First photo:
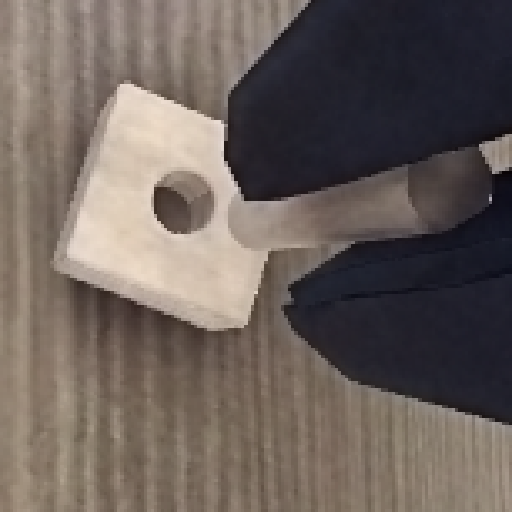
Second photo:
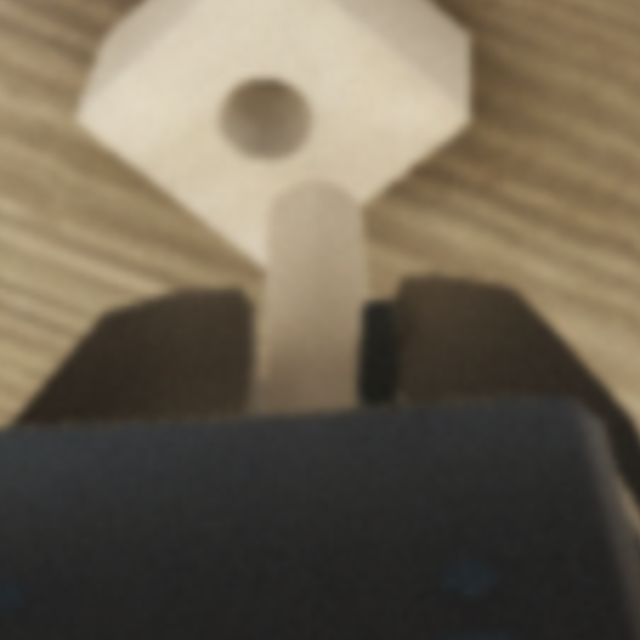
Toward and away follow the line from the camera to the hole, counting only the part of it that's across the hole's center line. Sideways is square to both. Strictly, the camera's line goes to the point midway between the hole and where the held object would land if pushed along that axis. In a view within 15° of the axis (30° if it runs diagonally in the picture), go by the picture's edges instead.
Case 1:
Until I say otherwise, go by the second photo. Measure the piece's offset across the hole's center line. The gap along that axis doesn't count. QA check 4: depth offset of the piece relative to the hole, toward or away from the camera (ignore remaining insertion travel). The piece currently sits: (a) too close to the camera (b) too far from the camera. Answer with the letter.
a
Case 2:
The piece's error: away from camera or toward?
Toward the camera.
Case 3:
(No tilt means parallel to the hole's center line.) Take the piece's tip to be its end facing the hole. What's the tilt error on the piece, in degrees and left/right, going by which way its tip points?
5° left
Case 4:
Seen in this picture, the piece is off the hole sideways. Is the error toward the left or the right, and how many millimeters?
Toward the right, 6.2 mm
